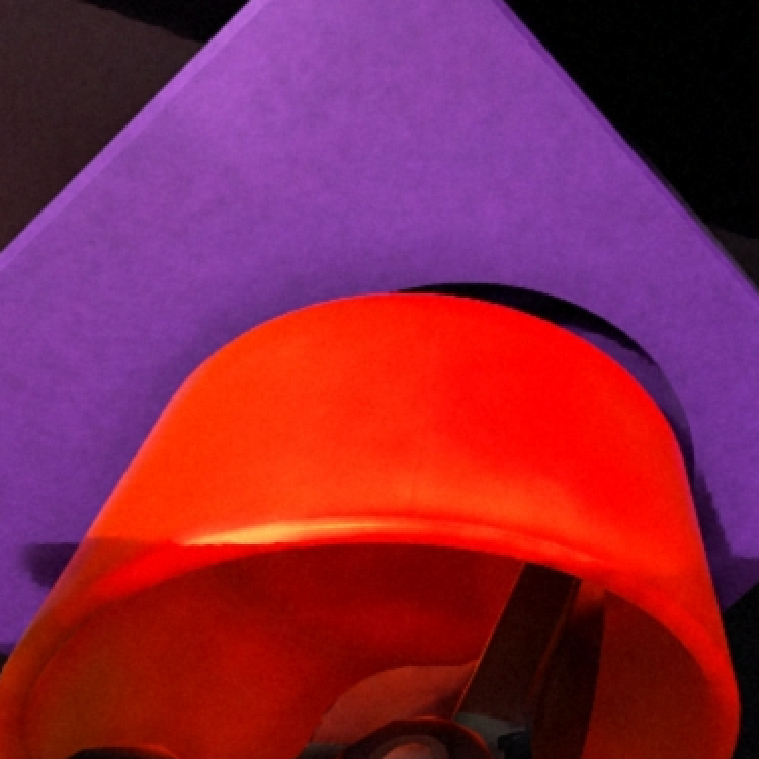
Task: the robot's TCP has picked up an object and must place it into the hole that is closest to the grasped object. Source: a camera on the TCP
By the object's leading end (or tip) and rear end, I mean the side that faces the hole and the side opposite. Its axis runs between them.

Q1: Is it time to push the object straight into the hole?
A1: Not yet. Swing the object's rear end 9.0° to the right and 10.4° nearer to the camera, pivoting on its leading end. Shift the object 3.6 mm to the right and 7.4 mm further from the camera. Then push it straight in.
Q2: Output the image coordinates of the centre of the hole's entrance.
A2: (471, 504)
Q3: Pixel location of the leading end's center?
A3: (439, 497)
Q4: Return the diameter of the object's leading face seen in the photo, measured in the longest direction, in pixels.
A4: 516
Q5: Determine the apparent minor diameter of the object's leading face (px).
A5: 362
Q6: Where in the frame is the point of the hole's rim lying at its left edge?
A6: (210, 540)
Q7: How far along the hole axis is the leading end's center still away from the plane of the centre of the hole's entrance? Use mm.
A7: 8.9 mm
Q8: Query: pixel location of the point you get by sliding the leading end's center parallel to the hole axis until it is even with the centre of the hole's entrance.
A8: (435, 458)
